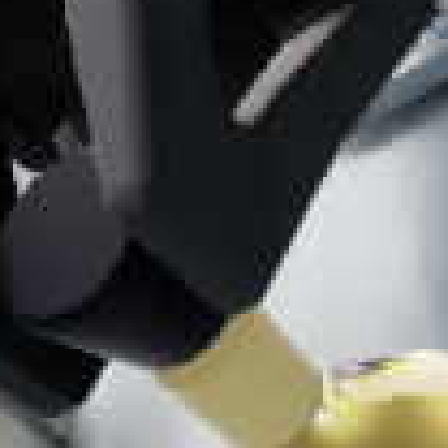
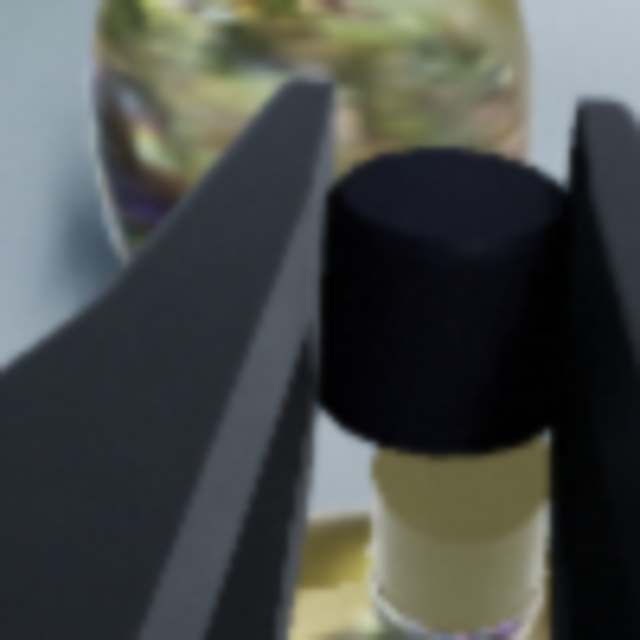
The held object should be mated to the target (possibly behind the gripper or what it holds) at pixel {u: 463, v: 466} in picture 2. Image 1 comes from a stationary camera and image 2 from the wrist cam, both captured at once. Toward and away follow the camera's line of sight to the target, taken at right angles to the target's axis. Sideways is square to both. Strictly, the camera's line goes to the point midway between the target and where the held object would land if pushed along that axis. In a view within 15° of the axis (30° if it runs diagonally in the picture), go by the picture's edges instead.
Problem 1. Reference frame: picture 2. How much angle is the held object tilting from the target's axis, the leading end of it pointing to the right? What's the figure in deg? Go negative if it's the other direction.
-1.3
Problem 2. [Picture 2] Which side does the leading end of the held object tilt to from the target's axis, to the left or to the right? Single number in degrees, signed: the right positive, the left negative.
-1.3
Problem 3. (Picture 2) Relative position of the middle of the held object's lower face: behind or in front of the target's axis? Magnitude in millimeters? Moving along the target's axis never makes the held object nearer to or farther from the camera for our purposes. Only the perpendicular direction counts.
0.4 mm behind
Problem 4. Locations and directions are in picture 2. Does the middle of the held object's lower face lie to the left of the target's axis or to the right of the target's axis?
Left
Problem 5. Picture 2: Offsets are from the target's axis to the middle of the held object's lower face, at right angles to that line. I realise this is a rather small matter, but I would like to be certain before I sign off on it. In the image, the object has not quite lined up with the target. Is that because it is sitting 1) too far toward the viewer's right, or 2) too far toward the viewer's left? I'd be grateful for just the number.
2
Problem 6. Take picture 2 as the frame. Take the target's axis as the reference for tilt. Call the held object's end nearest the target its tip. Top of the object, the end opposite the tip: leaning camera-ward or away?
Away
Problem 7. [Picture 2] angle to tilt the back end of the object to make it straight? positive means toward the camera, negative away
+24.3°
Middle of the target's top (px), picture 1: (204, 336)
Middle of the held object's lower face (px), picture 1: (174, 285)
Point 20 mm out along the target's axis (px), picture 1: (58, 188)
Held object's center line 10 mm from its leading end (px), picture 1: (98, 248)
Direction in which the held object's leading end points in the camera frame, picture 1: [0.43, 0.42, 0.80]
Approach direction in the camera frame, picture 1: [0.50, 0.71, 0.50]
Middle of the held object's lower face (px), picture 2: (439, 399)
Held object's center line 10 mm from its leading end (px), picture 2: (448, 253)
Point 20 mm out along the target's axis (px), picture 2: (473, 269)
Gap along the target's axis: 6.7 mm
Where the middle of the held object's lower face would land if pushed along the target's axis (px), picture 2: (436, 459)
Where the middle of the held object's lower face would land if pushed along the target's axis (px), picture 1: (219, 331)
